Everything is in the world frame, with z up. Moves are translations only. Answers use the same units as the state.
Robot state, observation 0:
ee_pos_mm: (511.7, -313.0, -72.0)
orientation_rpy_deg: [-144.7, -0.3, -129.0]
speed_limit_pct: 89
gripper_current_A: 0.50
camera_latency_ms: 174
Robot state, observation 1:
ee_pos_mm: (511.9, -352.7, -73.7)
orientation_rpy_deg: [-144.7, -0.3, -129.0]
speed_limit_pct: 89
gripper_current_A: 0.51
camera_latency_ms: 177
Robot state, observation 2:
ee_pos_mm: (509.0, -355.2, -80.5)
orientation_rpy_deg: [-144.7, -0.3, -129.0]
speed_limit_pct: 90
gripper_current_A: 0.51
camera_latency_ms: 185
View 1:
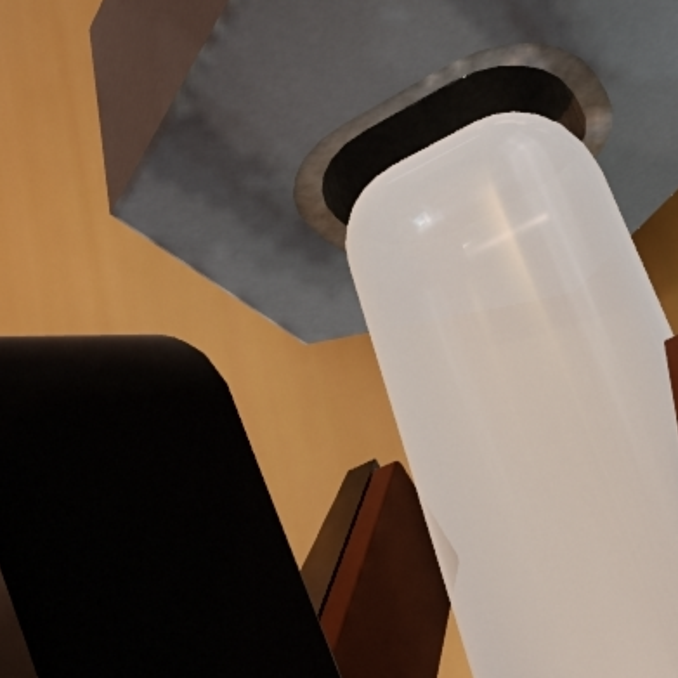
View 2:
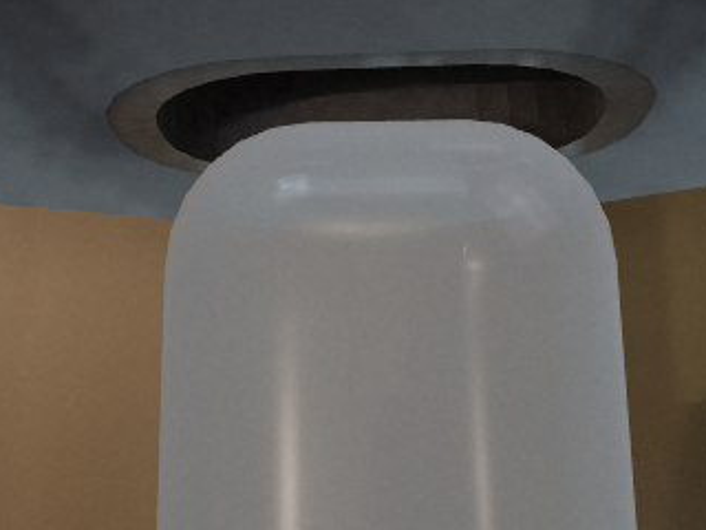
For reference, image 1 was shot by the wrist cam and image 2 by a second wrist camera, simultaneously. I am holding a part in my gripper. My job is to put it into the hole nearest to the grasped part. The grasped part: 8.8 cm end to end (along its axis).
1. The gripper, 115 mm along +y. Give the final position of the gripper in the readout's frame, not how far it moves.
(509.0, -240.2, -80.5)

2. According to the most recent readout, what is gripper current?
0.51 A

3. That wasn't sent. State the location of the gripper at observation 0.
(511.7, -313.0, -72.0)
